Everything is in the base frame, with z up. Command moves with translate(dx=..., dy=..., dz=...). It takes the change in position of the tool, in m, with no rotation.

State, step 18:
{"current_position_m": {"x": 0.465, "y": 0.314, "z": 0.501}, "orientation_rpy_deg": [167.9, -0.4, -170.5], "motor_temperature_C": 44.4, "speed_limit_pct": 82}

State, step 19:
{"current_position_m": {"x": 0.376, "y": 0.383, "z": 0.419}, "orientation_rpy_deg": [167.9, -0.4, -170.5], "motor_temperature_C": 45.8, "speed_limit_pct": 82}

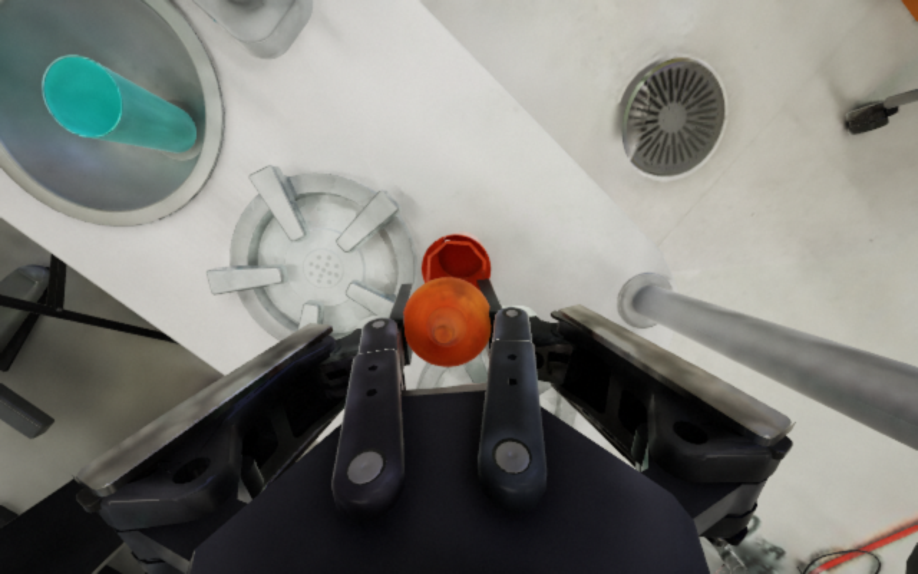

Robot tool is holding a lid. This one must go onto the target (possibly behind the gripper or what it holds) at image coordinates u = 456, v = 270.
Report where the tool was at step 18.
{"x": 0.465, "y": 0.314, "z": 0.501}
